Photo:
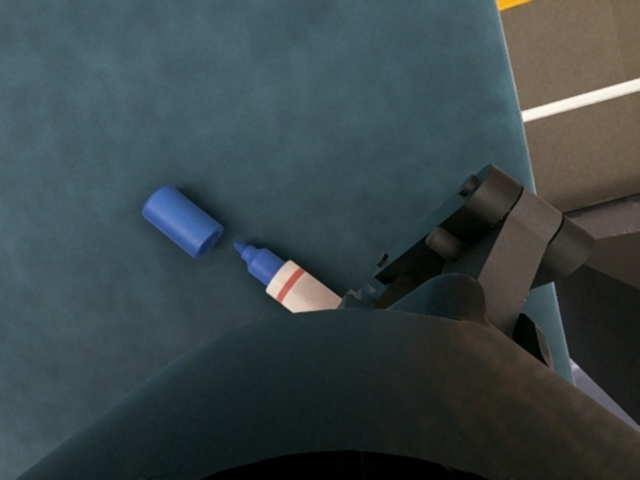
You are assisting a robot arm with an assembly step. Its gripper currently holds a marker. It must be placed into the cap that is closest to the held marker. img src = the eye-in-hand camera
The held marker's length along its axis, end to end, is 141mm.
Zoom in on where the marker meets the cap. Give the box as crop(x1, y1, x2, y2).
crop(180, 190, 300, 310)
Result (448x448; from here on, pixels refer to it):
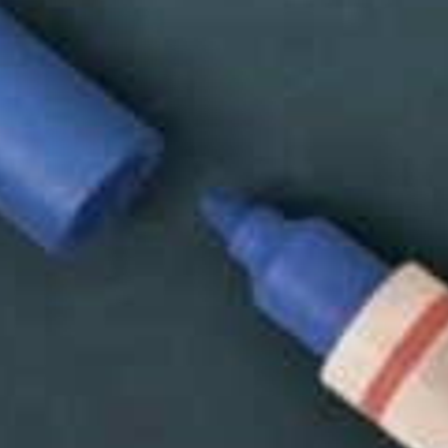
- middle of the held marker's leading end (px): [205, 196]
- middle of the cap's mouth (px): [111, 198]
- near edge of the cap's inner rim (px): [99, 190]
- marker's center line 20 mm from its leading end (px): [331, 293]
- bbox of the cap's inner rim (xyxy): [70, 153, 149, 242]
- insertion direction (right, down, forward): [-0.78, -0.63, 0.01]
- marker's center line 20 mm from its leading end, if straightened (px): [330, 297]
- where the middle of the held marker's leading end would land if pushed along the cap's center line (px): [152, 154]
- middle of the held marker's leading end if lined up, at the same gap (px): [164, 241]

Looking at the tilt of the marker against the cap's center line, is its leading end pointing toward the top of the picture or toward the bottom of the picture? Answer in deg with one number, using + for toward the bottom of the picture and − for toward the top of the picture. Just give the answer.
1

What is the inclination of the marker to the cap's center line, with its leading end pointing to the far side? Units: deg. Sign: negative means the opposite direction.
7

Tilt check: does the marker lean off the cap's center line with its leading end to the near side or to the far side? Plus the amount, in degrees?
7 degrees to the far side
